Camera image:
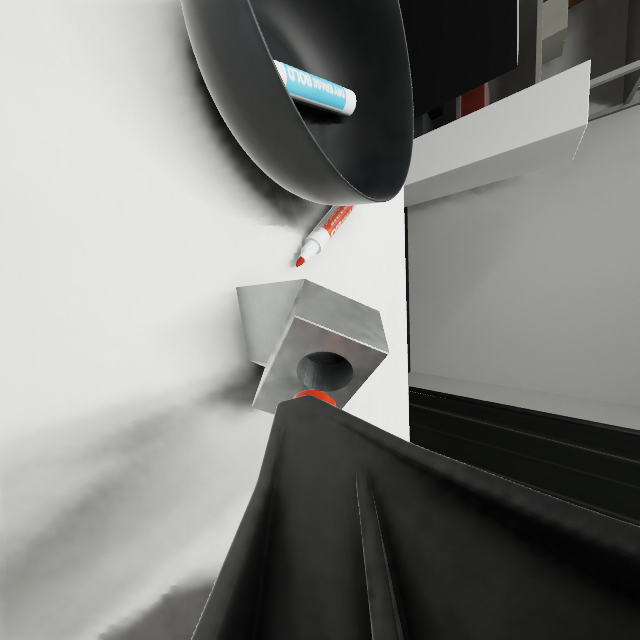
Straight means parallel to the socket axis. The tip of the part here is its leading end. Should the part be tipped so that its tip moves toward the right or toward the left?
Its tip should move toward the left.
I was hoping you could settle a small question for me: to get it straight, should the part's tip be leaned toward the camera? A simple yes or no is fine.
Yes
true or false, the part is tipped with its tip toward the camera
false
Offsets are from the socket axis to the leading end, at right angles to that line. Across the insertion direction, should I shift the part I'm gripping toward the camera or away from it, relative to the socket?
I should shift it away from the camera.
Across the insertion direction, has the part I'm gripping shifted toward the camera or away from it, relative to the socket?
It has shifted toward the camera.
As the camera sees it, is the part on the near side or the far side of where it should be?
the near side
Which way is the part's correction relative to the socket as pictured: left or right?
Right
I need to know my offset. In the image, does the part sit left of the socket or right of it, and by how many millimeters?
Left of it, 2.9 mm
